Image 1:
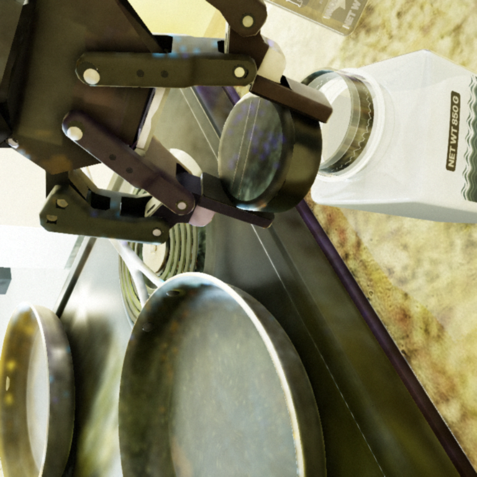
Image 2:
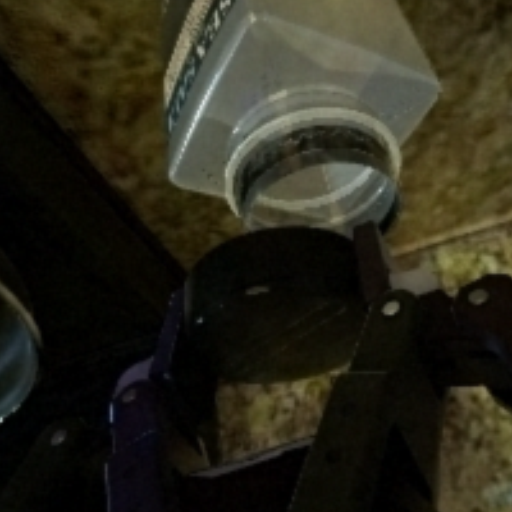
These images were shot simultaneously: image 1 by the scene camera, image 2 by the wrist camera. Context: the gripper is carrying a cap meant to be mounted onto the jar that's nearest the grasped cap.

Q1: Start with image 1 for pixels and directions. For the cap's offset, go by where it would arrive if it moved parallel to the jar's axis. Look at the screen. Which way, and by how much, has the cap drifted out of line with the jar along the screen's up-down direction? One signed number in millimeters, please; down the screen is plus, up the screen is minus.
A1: +20 mm
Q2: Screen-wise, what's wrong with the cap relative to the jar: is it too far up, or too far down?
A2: It's too far down on the screen.
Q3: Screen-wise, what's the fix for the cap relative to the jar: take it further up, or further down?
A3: Take it further up on the screen.
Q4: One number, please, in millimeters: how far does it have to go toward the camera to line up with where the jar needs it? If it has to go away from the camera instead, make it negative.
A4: +2 mm
